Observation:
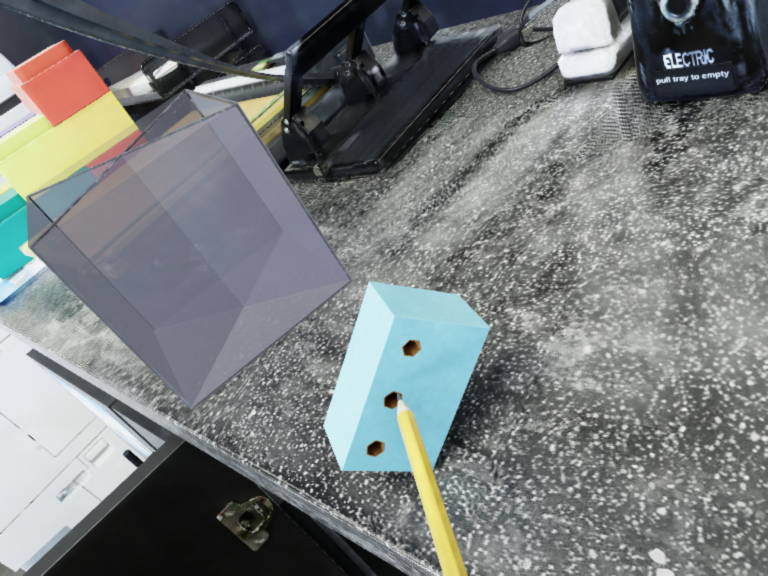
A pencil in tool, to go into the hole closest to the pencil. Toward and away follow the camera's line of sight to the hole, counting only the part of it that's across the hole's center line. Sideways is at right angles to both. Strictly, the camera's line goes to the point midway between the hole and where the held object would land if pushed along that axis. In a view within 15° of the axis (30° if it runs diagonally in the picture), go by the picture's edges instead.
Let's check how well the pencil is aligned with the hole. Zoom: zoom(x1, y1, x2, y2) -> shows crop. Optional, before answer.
zoom(340, 350, 450, 460)
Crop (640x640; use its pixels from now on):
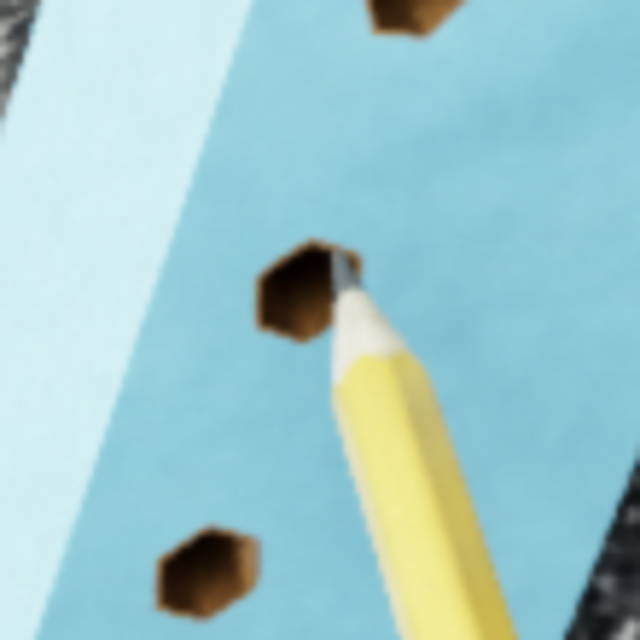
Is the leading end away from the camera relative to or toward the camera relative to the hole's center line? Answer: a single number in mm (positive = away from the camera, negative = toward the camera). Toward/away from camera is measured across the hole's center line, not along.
-7.6
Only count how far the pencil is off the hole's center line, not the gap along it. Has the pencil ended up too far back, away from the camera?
No
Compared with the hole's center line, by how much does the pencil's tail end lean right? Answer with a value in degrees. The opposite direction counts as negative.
-9
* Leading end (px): (337, 252)
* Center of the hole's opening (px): (308, 291)
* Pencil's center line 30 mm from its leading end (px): (428, 539)
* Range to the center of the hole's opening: 28.1 cm
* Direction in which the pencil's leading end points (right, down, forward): [-0.18, -0.50, 0.85]
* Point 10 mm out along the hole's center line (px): (354, 370)
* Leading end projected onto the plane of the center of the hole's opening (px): (307, 203)
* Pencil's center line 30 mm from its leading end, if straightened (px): (492, 510)
